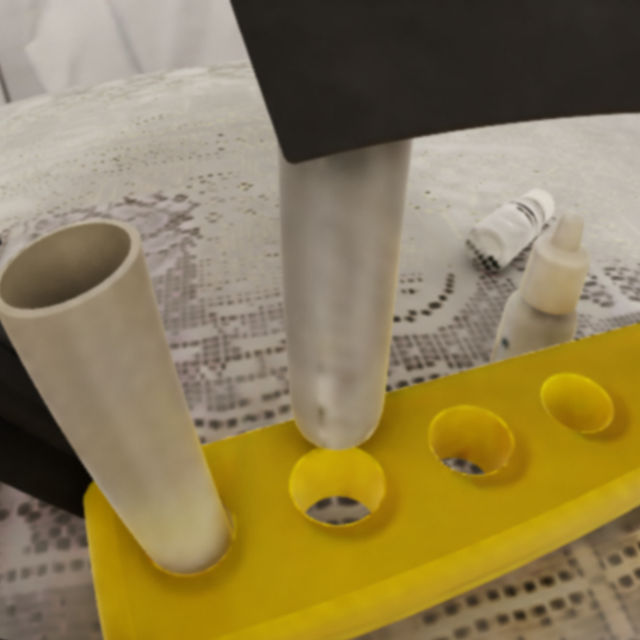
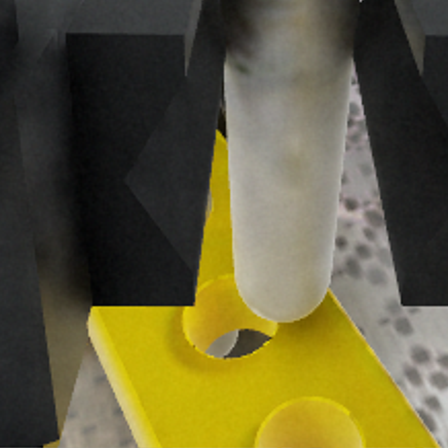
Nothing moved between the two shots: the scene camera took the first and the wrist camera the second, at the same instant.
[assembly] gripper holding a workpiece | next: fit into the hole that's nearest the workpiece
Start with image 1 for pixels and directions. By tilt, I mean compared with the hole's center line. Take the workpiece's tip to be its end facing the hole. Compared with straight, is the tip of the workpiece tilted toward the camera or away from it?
The tip is tilted 5° toward the camera.
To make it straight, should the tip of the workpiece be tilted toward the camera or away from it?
The tip should be tilted 5° away from the camera.
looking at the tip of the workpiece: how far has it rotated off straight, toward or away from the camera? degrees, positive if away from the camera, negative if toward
-5°
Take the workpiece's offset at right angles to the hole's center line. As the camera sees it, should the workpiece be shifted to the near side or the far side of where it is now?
the near side
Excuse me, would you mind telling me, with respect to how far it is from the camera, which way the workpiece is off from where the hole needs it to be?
Too far from the camera
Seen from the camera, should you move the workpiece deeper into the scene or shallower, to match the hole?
Shallower
